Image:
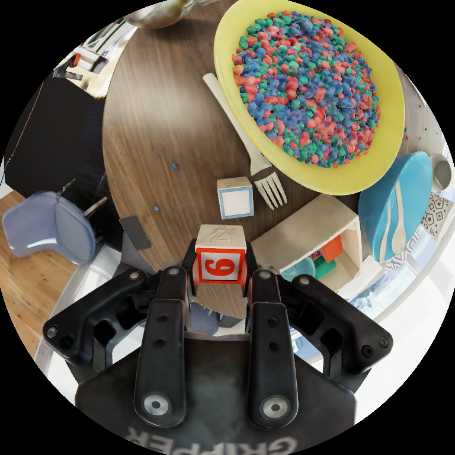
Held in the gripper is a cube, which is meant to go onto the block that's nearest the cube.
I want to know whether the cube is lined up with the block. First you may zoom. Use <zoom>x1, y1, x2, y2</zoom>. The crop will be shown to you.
<zoom>140, 160, 280, 300</zoom>
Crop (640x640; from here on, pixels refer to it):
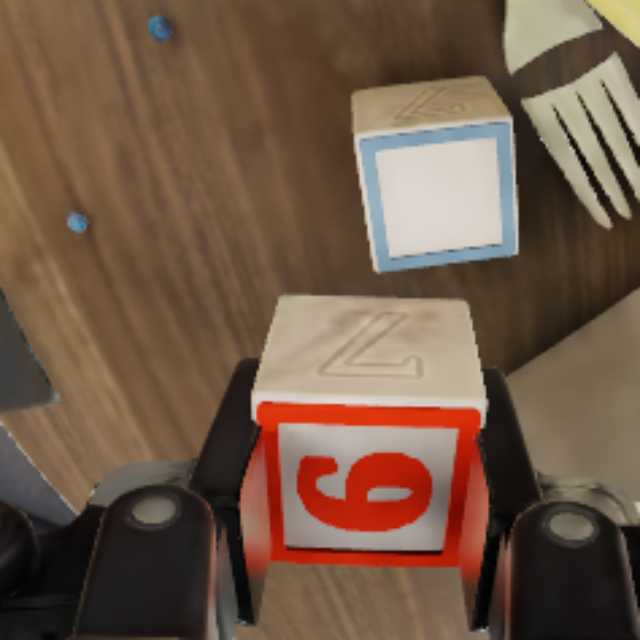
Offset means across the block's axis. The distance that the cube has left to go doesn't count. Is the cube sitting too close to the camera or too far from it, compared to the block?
Too far
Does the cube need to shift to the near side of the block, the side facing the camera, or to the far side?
near
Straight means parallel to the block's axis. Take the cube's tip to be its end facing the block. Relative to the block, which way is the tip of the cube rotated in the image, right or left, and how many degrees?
Right, 3 degrees
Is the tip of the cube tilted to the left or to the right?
The tip is tilted to the right.
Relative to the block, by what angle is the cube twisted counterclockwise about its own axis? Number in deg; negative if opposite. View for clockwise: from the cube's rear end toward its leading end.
-9
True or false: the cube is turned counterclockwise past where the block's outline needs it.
False
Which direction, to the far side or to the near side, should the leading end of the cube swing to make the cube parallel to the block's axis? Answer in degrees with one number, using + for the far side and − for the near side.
-6
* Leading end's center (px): (370, 375)
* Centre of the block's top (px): (441, 200)
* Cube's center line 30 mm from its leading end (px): (366, 493)
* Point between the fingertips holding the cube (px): (368, 411)
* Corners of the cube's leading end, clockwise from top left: (277, 291), (467, 297), (452, 448), (284, 443)
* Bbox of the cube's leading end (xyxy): [277, 291, 467, 448]
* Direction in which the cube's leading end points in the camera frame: [-0.02, -0.46, 0.89]
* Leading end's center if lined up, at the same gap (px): (465, 279)
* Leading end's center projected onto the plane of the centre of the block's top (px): (364, 284)
